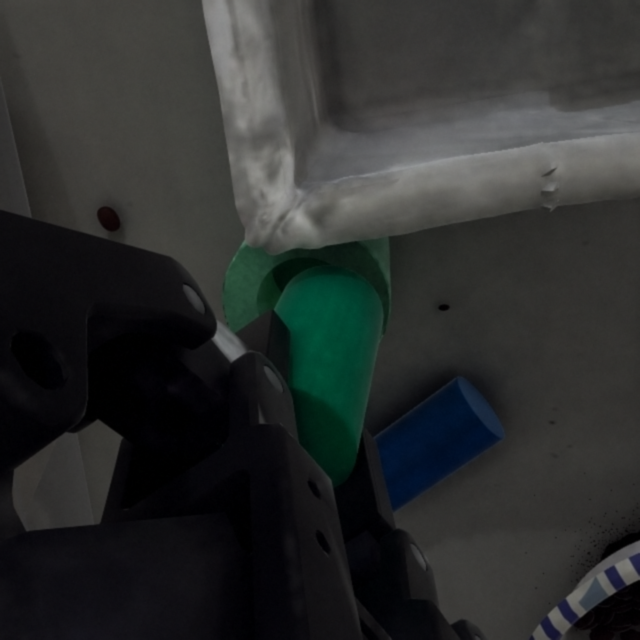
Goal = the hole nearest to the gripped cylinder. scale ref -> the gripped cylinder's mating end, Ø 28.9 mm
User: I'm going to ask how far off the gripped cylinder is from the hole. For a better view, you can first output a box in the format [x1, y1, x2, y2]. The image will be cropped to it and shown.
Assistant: [200, 180, 510, 490]
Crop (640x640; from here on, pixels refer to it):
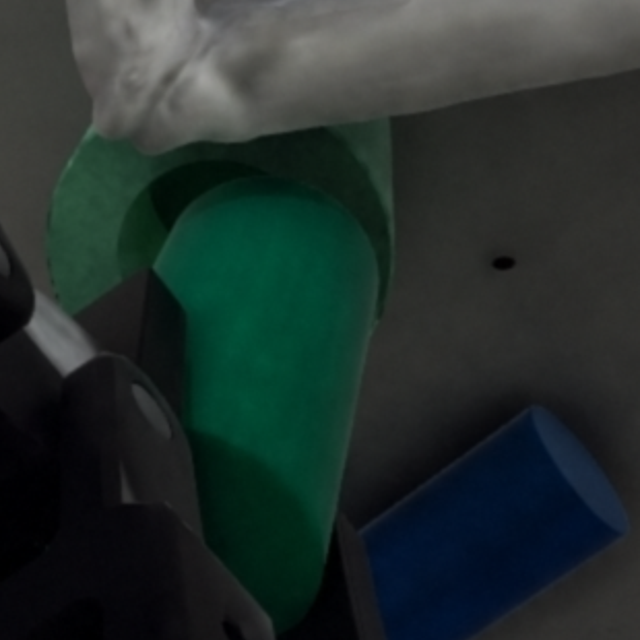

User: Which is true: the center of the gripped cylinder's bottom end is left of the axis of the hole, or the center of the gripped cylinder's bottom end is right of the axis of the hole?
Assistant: right

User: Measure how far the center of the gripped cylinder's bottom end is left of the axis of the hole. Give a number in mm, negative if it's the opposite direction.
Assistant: -7.7

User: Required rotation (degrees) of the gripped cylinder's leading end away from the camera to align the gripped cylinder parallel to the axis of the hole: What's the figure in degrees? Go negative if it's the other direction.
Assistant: 5

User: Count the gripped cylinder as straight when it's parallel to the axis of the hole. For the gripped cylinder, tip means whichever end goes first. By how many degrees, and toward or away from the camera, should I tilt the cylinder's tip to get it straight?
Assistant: 5 degrees, away from the camera.

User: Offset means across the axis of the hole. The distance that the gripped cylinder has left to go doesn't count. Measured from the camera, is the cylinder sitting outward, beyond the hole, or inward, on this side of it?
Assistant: Inward

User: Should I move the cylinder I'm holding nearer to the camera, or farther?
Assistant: I should move it farther.

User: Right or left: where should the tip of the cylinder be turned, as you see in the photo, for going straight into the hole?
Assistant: left

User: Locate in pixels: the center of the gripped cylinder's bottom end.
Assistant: (270, 274)

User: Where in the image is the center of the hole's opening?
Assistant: (218, 256)

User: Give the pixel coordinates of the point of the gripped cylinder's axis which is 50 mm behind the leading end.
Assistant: (198, 489)

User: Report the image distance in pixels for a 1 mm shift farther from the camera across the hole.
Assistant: 6.3

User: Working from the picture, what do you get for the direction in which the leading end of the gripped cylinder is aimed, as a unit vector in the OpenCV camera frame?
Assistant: [0.16, -0.45, 0.88]

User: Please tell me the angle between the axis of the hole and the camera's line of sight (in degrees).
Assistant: 23 deg

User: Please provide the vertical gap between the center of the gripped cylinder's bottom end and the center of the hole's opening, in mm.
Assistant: 19.1 mm

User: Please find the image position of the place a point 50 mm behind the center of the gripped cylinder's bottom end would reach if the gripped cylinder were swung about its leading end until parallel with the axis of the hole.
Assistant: (238, 465)

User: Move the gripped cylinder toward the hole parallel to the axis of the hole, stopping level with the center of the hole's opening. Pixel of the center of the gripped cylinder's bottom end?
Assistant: (279, 223)
